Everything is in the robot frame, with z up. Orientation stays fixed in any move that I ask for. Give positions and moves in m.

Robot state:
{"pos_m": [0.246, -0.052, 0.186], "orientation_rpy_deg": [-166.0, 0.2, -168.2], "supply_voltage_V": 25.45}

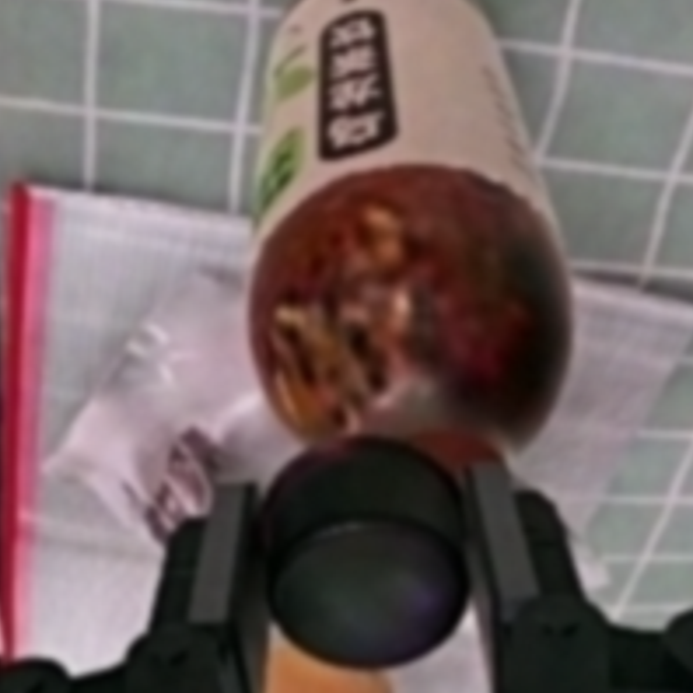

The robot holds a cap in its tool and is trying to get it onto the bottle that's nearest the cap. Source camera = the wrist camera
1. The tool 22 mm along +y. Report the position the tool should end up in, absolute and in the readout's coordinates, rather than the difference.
[0.246, -0.030, 0.186]

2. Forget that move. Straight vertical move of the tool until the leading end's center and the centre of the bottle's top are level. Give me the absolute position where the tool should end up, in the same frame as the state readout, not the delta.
[0.246, -0.052, 0.181]
